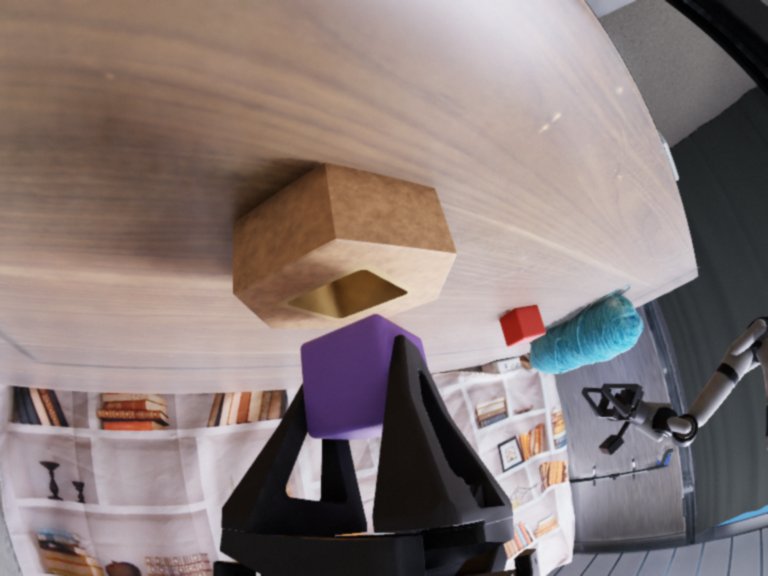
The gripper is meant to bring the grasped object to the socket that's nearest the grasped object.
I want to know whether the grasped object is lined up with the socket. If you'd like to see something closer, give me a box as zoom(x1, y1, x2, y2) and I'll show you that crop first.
zoom(180, 160, 480, 460)
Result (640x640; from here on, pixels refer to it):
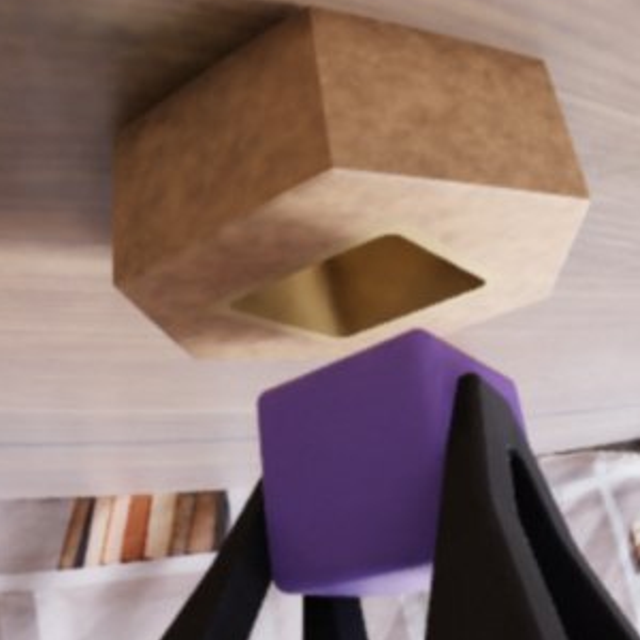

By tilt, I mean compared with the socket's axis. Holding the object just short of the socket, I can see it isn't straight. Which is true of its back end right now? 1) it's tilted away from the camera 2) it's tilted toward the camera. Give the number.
2

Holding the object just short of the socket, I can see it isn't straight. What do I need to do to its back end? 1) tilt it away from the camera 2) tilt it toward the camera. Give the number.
1

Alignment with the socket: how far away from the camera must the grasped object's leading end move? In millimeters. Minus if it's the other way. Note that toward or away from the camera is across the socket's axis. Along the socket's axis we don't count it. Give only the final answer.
0.2

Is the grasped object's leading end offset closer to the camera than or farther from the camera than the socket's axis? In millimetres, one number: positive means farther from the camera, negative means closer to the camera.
-0.2

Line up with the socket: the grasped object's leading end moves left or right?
left

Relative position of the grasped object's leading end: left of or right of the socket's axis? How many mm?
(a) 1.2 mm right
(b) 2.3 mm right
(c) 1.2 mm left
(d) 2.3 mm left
b

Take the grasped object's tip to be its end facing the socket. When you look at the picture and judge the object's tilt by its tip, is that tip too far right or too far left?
The tip is too far right.

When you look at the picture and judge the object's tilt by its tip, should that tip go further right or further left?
The tip should go further left.

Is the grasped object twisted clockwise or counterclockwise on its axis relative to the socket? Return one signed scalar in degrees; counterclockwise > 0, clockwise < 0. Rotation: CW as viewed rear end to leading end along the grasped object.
0

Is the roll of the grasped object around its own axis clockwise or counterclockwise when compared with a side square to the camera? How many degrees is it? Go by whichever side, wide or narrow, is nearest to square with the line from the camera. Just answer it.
counterclockwise, 31°

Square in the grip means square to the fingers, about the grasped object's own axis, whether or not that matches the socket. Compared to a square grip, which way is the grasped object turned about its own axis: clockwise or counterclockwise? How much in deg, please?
0°

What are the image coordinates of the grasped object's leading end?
(389, 384)

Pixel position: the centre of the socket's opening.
(362, 294)

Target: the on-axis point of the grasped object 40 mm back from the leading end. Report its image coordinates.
(419, 572)

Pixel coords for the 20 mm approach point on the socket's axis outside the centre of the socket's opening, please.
(377, 381)

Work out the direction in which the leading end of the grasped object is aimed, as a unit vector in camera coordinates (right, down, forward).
[-0.17, -0.85, 0.50]

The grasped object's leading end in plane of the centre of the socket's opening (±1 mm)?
no

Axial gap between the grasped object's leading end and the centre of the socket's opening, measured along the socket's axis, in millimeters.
21.1 mm

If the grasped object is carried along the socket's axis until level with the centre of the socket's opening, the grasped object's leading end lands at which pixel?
(372, 292)
